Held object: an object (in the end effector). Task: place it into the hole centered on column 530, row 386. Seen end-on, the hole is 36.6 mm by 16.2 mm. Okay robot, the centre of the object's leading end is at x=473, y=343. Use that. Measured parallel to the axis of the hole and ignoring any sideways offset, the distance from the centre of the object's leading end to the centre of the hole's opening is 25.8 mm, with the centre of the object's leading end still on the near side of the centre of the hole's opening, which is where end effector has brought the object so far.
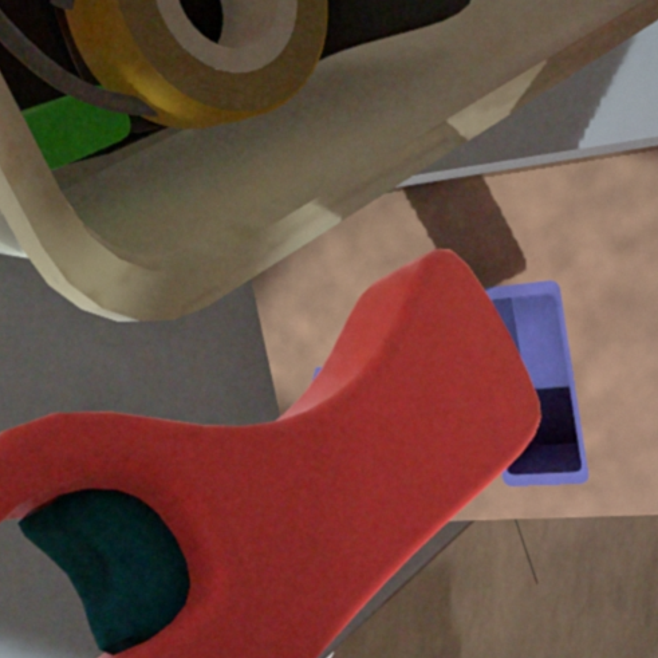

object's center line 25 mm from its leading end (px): x=422, y=382

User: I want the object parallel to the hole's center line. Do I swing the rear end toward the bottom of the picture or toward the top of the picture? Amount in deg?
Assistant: 0.4 degrees up

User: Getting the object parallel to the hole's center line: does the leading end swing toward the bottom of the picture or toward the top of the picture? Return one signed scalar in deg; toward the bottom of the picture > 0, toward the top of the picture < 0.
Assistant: 0.4

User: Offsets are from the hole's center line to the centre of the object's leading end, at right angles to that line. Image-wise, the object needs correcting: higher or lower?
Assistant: Lower
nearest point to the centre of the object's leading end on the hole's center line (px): x=487, y=425
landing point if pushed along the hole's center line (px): x=518, y=313
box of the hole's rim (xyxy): [477, 292, 583, 475]

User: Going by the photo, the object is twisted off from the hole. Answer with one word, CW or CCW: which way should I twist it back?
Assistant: CW

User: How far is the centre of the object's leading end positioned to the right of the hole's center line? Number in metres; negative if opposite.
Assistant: -0.003
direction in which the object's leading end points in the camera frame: [0.34, -0.28, 0.90]
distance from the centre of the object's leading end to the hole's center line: 0.015 m
